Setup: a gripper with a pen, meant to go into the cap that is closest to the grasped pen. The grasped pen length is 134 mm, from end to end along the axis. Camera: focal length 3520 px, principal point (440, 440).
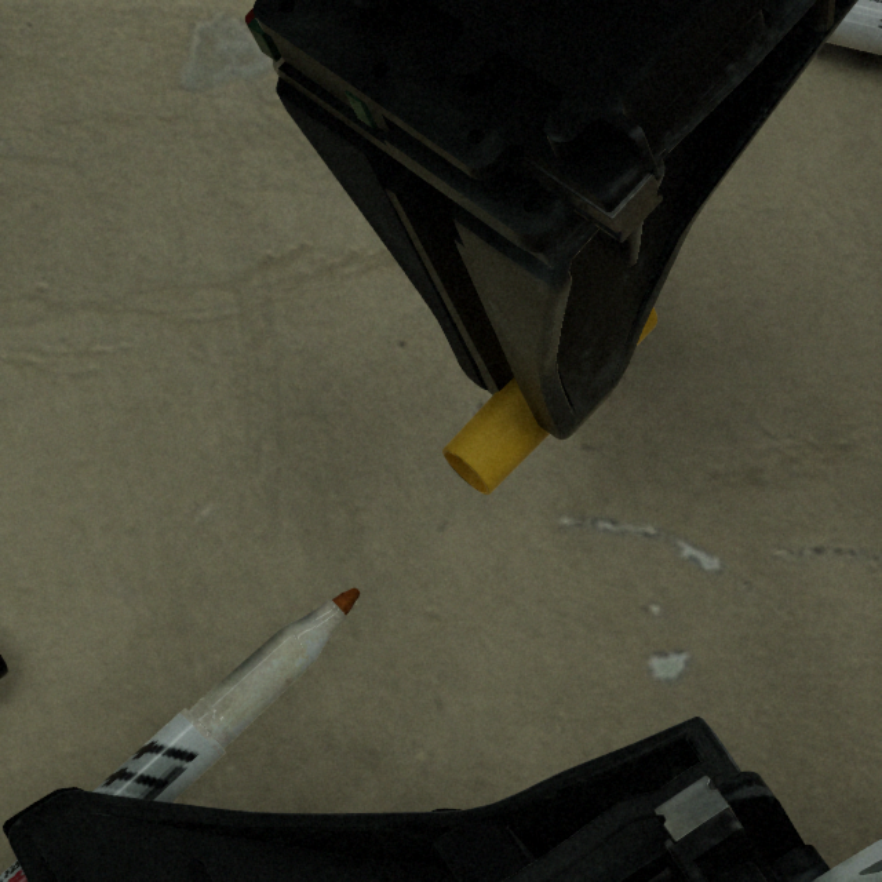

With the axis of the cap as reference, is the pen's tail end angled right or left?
left
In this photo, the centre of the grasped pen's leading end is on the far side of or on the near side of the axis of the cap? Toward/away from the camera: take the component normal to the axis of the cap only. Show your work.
Leading end at (358, 589), cap at (465, 472)
Gap along the axis ≈ 27.1 mm
Pushed straight in, it lands at (470, 472)
Its miss has a component of 3.4 px to the near side
Scale that way ≈ 1.3 px/mm
Offset = 3.4 / 1.3 = 2.6 mm
Final answer: near side
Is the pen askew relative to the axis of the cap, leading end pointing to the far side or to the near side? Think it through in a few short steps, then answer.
Leading end at (358, 589)
30 mm back along its center line: (222, 714)
If it were straight, that would be at (231, 722)
The difference has a component of 1.3 px to the far side
At about 0.74 px/mm, that's 1.3 / 0.74 = 1.8 mm
Its tail end leans asin(1.8 / 30) = 3° that way, so its leading end points to the near side
Final answer: near side
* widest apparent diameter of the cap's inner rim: 57 px
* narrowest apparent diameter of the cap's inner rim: 12 px
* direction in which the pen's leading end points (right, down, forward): [0.73, -0.67, 0.16]
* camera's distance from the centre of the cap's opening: 58.2 cm
